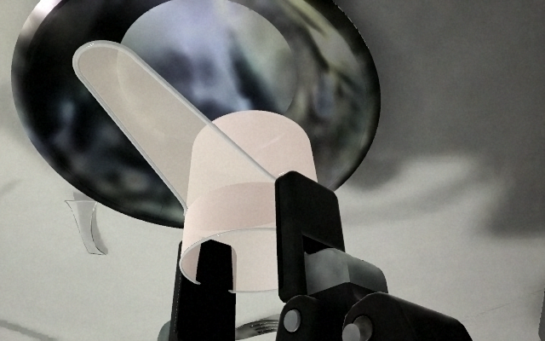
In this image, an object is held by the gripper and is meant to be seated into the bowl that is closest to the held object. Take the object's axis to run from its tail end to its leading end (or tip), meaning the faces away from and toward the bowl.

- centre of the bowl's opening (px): [203, 129]
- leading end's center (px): [251, 147]
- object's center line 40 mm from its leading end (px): [255, 242]
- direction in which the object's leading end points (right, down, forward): [-0.06, -0.81, 0.58]
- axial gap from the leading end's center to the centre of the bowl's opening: 4 mm
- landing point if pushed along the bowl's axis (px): [251, 138]

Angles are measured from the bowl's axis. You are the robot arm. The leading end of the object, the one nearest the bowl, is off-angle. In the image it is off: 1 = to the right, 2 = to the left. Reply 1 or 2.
2

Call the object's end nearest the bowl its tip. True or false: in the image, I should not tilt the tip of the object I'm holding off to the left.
True

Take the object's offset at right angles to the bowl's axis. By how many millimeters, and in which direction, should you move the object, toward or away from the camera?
4 mm toward the camera

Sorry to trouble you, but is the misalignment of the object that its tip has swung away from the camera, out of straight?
No
